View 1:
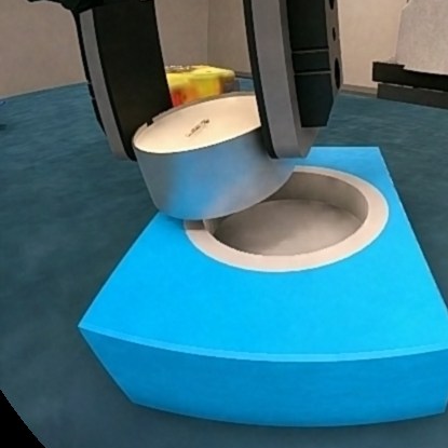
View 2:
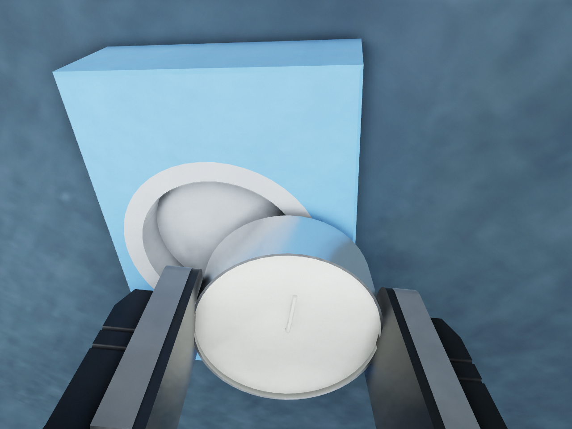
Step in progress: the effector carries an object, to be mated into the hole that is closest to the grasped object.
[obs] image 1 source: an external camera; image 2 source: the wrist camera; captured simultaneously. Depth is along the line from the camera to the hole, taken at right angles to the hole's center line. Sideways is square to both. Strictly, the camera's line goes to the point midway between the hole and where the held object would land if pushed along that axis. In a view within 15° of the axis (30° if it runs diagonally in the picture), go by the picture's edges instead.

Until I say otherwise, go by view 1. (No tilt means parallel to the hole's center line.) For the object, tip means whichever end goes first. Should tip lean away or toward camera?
toward
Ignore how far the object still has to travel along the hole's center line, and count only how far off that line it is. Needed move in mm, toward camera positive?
9 mm
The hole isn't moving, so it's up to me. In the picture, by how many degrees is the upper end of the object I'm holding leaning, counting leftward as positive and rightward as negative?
8.6°
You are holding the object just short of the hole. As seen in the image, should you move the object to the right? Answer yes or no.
Yes
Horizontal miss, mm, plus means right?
-14 mm
